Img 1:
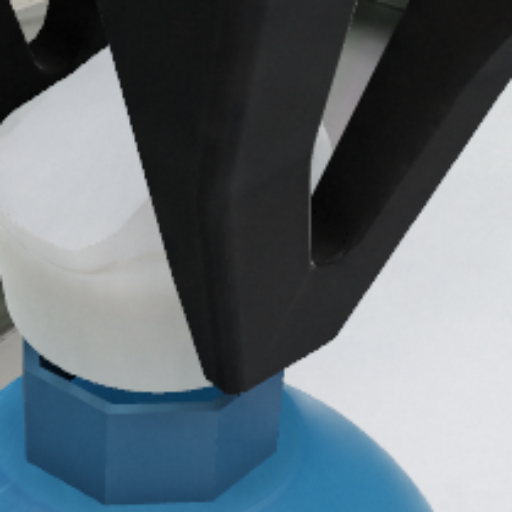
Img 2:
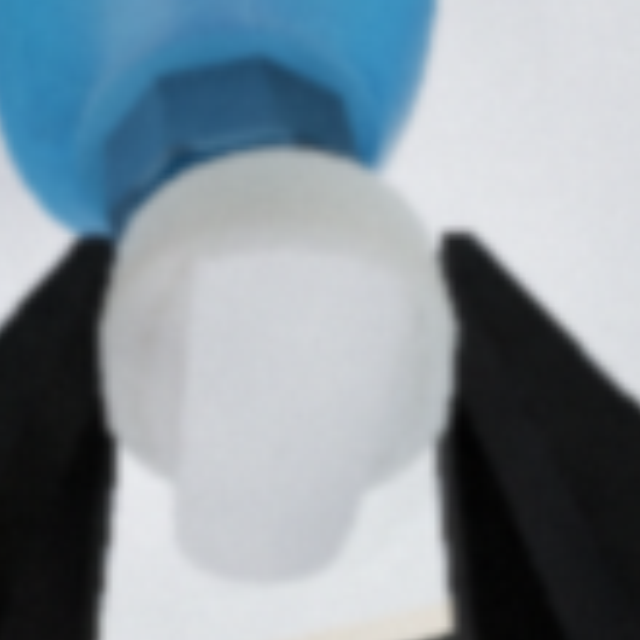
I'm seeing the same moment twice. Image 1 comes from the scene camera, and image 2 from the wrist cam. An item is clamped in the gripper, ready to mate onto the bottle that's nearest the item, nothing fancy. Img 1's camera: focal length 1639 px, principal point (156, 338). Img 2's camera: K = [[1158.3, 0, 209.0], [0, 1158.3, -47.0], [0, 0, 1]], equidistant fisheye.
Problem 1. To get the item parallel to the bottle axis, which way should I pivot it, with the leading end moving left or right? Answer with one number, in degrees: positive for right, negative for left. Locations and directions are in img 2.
-6

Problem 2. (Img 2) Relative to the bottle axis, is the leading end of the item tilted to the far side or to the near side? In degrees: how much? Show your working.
If it were straight, the item would be seen about 49° from end-on
It's seen about 35° from end-on
Its rear end leans 49 - 35 = 14° to the near side, so its leading end points to the far side
So: 14° to the far side

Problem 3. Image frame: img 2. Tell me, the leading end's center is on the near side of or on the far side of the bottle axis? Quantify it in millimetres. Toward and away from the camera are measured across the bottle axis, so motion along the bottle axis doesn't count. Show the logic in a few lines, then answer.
Img 2: leading end at (276, 291), bottle at (242, 229)
Img 1: leading end at (164, 269), bottle at (150, 336)
Let g be the gap along the axis, d the offset away from img 2's camera, and s the offset to the right in img 2
s ≈ 2.1 mm
In img 2 it looks 6.5 mm out along the axis: 0.72 g + 0.7 d - 0.01 s = 6.5
In img 1 it looks 1.1 mm across the axis (right is positive): 0.64 d - 0.77 s = 1.1
Solving: g = 4.9 mm, d = 4.2 mm
So: 4.2 mm to the far side
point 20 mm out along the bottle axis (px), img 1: (158, 152)
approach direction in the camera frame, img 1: [-0.04, 0.83, 0.55]
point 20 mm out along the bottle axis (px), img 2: (271, 393)
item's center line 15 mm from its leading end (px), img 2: (277, 389)
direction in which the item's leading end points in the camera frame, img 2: [0.04, -0.31, 0.95]
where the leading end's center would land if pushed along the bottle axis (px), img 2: (269, 254)
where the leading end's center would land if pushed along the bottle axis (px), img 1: (162, 311)

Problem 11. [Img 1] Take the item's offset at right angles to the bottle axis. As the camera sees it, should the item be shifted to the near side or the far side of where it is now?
the near side

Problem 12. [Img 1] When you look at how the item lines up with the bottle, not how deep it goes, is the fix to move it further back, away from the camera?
No
